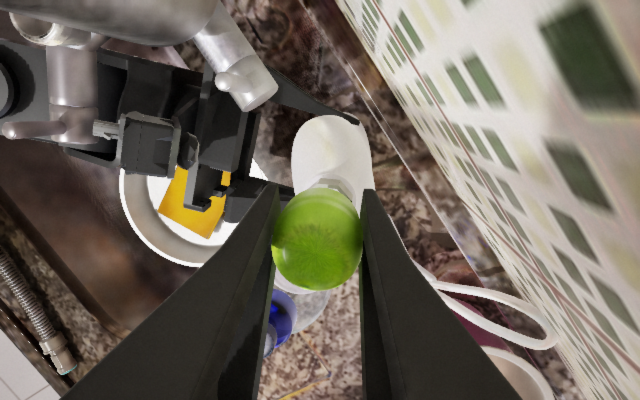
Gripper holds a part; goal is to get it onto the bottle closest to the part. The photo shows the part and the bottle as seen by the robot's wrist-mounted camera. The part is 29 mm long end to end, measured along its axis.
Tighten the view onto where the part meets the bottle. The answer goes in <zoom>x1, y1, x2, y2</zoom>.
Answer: <zoom>280, 170, 400, 290</zoom>
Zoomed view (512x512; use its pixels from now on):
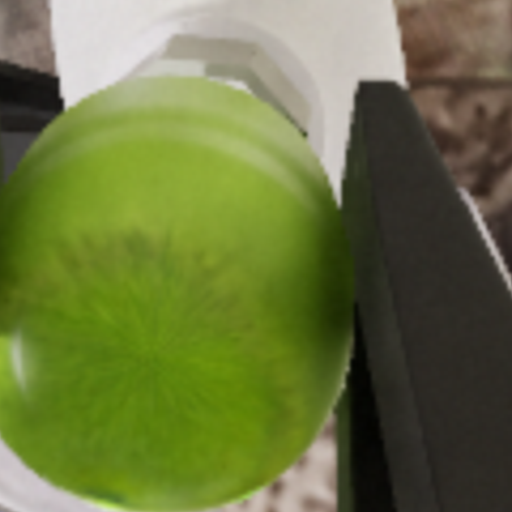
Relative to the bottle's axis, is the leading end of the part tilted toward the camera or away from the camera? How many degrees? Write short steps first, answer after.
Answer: If it were straight, the part would be seen about 19° from end-on
It's seen about 15° from end-on
Its rear end leans 19 - 15 = 4° toward the camera, so its leading end points away from the camera
Answer: away, 4°
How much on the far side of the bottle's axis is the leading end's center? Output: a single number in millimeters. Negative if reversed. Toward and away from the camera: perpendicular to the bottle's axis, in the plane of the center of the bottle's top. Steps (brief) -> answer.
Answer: Leading end at (171, 241), bottle at (196, 167)
Gap along the axis ≈ 23.2 mm
Pushed straight on, it lands at (200, 164)
Its miss has a component of 4.3 px toward the camera
Scale that way ≈ 10.53 px/mm
Offset = 4.3 / 10.53 = 0.4 mm
Answer: -0.4
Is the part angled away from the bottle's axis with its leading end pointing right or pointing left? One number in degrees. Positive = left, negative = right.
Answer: 3
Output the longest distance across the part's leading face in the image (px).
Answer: 339 px
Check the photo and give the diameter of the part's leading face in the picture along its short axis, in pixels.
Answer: 327 px
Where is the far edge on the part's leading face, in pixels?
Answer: (115, 393)
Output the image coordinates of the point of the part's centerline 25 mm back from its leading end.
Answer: (155, 340)
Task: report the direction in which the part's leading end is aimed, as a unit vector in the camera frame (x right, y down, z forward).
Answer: [0.04, -0.18, 0.98]
